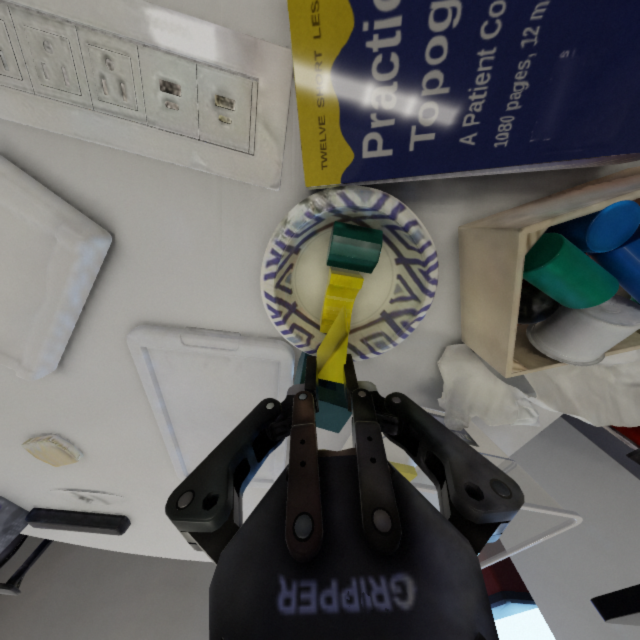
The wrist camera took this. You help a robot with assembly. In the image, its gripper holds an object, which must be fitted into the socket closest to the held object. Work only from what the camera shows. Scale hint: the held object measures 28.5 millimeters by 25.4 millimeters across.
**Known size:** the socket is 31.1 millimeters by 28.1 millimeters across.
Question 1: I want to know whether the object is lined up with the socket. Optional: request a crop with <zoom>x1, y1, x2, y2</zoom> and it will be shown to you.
<zoom>240, 290, 420, 470</zoom>
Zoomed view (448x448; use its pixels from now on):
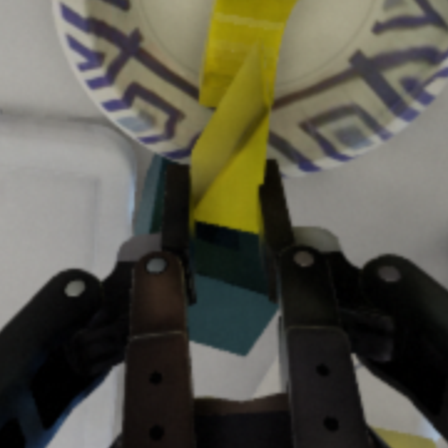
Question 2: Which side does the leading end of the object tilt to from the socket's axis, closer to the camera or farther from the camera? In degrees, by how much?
Farther, 15°
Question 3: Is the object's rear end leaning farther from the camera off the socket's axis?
No
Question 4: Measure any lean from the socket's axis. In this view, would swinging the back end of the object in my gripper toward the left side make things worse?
No
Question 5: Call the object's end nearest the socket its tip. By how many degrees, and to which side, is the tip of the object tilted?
5° to the left
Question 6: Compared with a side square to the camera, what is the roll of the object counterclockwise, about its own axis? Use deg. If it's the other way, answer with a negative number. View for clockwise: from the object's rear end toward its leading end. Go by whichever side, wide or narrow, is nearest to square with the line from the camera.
31
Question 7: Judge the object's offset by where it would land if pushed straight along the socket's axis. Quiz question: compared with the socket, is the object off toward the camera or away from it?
Toward it
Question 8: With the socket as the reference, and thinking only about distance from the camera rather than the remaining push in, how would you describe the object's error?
Closer to the camera than the target
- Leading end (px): (222, 190)
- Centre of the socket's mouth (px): (204, 210)
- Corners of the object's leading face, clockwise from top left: (190, 150), (253, 166), (257, 234), (187, 219)
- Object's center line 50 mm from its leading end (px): (288, 100)
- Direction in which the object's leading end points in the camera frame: [-0.35, 0.68, 0.65]
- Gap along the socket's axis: 18.3 mm
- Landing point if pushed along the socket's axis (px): (204, 226)
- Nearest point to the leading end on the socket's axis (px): (222, 175)
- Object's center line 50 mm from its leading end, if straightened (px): (284, 74)
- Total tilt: 16°
